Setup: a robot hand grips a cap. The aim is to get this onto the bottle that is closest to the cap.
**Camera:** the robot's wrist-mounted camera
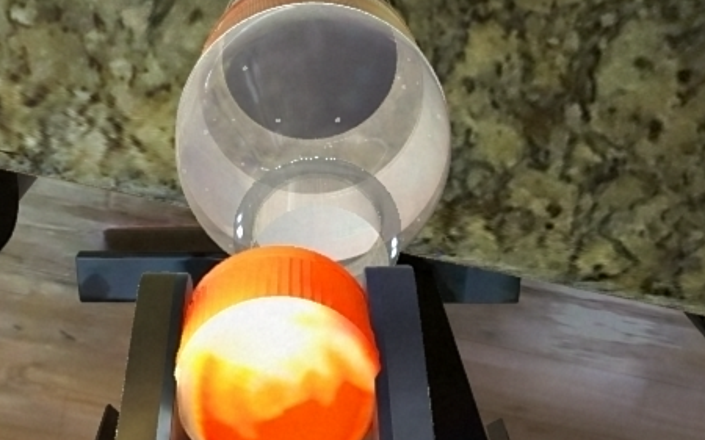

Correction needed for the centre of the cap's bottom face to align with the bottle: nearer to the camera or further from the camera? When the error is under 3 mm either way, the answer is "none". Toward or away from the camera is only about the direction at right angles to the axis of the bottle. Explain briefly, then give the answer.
Leading end at x=278, y=333, bottle at x=317, y=238
Gap along the axis ≈ 34.6 mm
Pushed straight on, it lands at x=283, y=237
Its miss has a component of 1.1 px nearer to the camera
Scale that way ≈ 4.69 px/mm
Offset = 1.1 / 4.69 = 0.2 mm
So: none
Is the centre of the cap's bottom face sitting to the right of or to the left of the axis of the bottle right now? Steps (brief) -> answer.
Leading end at x=278, y=333, bottle at x=317, y=238
Gap along the axis ≈ 34.6 mm
Pushed straight on, it lands at x=283, y=237
Its miss has a component of 34.3 px to the left
Scale that way ≈ 5.17 px/mm
Offset = 34.3 / 5.17 = 6.6 mm
So: left
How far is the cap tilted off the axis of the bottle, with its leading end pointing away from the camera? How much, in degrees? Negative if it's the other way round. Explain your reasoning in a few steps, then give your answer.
If it were straight, the cap would be seen about 32° from end-on
It's seen about 29° from end-on
Its back end leans 32 - 29 = 3° nearer to the camera, so its leading end points further from the camera
So: +3
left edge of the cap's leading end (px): x=182, y=334
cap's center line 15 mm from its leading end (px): x=278, y=387
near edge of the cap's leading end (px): x=278, y=245
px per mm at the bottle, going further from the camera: 4.7
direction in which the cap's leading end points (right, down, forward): [-0.05, -0.31, 0.95]
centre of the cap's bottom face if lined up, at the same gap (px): x=321, y=334
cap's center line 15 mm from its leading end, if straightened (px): x=276, y=391
